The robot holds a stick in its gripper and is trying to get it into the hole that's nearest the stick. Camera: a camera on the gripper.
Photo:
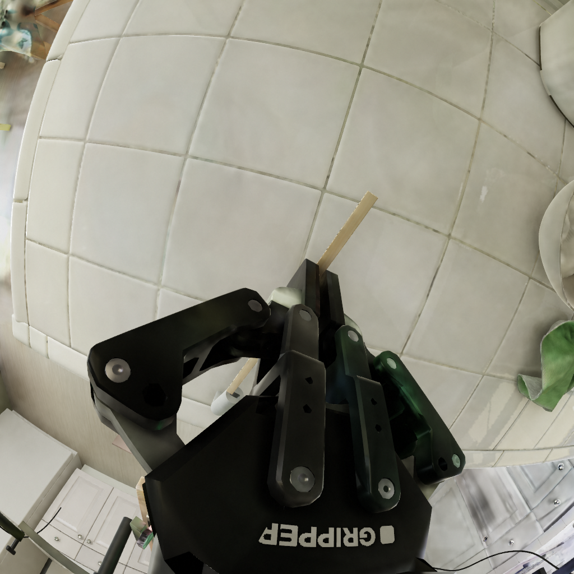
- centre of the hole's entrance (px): [234, 394]
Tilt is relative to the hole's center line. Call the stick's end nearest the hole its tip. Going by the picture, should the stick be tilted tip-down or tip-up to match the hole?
tip-up
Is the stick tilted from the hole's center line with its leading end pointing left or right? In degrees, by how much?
left, 2°
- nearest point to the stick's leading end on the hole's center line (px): [236, 393]
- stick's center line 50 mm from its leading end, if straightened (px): [252, 371]
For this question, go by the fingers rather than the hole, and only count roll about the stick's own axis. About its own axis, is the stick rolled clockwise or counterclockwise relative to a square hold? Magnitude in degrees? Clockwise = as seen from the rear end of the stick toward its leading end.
Hard to tell from this view: somewhere between 47° clockwise and 11° clockwise. I'd look again from closer, or from another side.
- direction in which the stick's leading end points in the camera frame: [-0.47, 0.70, 0.53]
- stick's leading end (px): [229, 392]
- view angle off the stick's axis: 34°
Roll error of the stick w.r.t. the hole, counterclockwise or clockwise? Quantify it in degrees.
Unclear from this view: somewhere between 30° clockwise and 5° counterclockwise. A closer look or another angle would help.
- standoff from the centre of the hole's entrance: 3.8 mm
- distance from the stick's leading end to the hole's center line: 5.7 mm
